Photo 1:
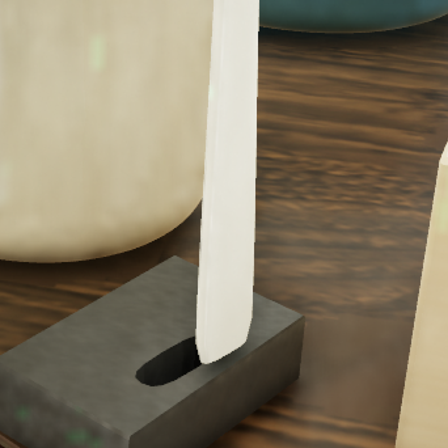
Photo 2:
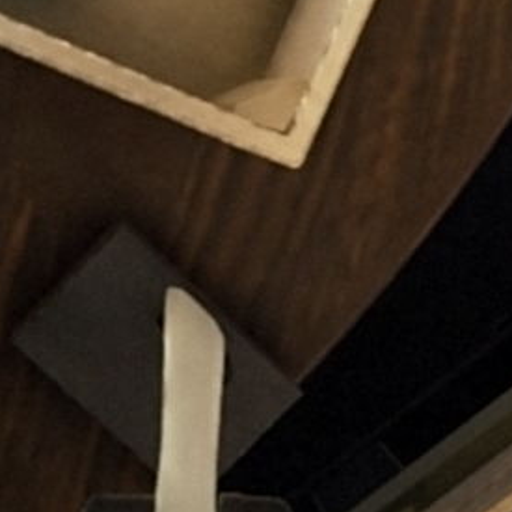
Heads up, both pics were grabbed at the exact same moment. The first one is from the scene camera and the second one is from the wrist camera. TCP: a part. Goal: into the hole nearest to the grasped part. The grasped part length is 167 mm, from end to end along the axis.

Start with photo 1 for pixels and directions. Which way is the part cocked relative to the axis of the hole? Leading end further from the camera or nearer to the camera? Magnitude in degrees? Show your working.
Leading end at (223, 350)
50 mm back along its center line: (233, 86)
If it were straight, that would be at (242, 96)
The difference has a component of 11.4 px further from the camera
At about 2.48 px/mm, that's 11.4 / 2.48 = 4.6 mm
Its rear end leans asin(4.6 / 50) = 5° that way, so its leading end points nearer to the camera
Final answer: 5° nearer
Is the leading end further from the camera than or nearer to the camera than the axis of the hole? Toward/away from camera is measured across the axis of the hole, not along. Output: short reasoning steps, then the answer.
Photo 1: leading end at (223, 350), hole at (179, 359)
Photo 2: leading end at (195, 310), hole at (195, 347)
Let g be the gap along the axis, d the offset away from photo 1's camera, and s the offset to the right in photo 1
s ≈ 7.8 mm
In photo 1 it looks 2.0 mm out along the axis: 0.82 g + 0.58 d - 0.01 s = 2.0
In photo 2 it looks 2.8 mm across the axis (right is positive): -0.88 d + 0.48 s = 2.8
Solving: g = 1.8 mm, d = 1.1 mm
Final answer: Further
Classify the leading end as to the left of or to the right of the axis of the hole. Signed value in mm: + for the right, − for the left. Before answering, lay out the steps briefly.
Leading end at (223, 350), hole at (179, 359)
Gap along the axis ≈ 1.8 mm
Pushed straight in, it lands at (222, 358)
Its miss has a component of 43.1 px to the right
Scale that way ≈ 5.55 px/mm
Offset = 43.1 / 5.55 = 7.8 mm
Final answer: +7.8
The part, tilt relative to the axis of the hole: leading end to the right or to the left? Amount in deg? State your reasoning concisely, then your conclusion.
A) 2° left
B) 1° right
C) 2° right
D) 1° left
Leading end at (223, 350)
50 mm back along its center line: (233, 86)
If it were straight, that would be at (242, 96)
The difference has a component of 9.4 px to the left
At about 6.11 px/mm, that's 9.4 / 6.11 = 1.5 mm
Its rear end leans asin(1.5 / 50) = 2° that way, so its leading end points to the right
Final answer: C
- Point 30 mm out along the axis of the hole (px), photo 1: (187, 214)
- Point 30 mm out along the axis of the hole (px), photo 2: (210, 383)
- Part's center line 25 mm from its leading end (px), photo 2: (194, 338)
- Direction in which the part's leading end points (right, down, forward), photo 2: [0.07, -0.21, 0.97]
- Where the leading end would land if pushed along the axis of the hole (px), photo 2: (194, 309)
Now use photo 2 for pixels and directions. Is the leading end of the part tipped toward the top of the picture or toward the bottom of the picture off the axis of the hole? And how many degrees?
1° up
